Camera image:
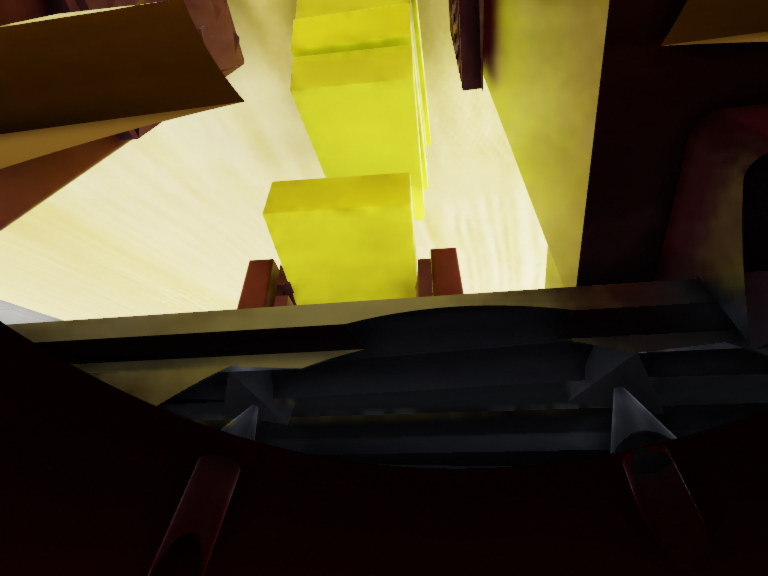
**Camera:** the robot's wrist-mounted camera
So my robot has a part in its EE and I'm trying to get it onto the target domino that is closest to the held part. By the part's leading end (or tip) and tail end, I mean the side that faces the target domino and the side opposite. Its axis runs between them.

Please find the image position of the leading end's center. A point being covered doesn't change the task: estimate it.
(361, 281)
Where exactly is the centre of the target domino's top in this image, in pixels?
(371, 168)
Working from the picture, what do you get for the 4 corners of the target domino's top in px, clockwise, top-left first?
(287, 90), (414, 77), (426, 220), (343, 226)
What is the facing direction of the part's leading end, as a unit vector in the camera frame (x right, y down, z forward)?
[0.03, -0.75, 0.66]
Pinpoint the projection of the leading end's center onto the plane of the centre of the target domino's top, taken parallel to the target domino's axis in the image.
(362, 160)
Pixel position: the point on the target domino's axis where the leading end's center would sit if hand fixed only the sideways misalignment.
(370, 287)
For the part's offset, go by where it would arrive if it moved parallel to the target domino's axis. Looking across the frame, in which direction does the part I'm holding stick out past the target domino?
To the left.
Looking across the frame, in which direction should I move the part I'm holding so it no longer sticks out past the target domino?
To the right.
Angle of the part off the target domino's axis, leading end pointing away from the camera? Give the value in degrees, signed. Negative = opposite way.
20
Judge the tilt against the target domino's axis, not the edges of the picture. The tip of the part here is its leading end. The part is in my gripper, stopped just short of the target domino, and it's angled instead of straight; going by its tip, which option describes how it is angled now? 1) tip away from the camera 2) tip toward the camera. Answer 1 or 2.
1
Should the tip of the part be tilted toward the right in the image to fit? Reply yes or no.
no
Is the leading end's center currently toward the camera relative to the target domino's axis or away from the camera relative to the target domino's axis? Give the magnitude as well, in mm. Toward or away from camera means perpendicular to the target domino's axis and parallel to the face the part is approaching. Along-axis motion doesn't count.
toward, 2.7 mm
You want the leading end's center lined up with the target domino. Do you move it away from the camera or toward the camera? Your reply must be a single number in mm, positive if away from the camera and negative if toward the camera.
2.7
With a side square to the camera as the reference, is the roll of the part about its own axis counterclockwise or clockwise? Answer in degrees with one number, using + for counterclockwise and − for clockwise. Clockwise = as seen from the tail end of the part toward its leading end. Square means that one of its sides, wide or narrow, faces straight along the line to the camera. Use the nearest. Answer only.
11
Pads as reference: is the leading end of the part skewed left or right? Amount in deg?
0 degrees
